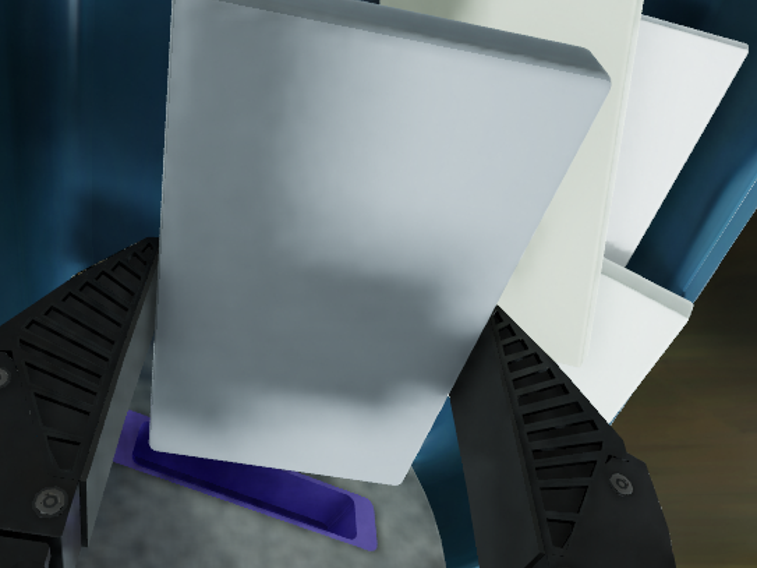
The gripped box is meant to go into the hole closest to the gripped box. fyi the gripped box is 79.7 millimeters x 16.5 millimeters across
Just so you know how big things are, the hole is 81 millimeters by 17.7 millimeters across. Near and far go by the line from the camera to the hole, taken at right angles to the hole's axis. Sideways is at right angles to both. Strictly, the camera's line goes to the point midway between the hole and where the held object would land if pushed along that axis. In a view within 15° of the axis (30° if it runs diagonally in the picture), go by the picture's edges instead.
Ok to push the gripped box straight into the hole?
No. Swing the gripped box's tail end 13 degrees right and 14 degrees away from the camera, pivoting on its leading end. Then push it straight in.
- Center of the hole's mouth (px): (251, 481)
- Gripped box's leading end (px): (278, 449)
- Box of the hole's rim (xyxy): [129, 418, 357, 541]
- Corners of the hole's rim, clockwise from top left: (142, 418), (354, 497), (357, 541), (129, 462)
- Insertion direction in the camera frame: [-0.48, 0.72, 0.50]
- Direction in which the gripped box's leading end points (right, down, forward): [-0.18, 0.74, 0.65]
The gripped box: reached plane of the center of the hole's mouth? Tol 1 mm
No
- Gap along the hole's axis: 18 mm
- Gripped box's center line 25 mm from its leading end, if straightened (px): (317, 400)
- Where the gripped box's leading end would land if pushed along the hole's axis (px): (252, 481)
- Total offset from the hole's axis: 1 mm
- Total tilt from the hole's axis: 19 degrees
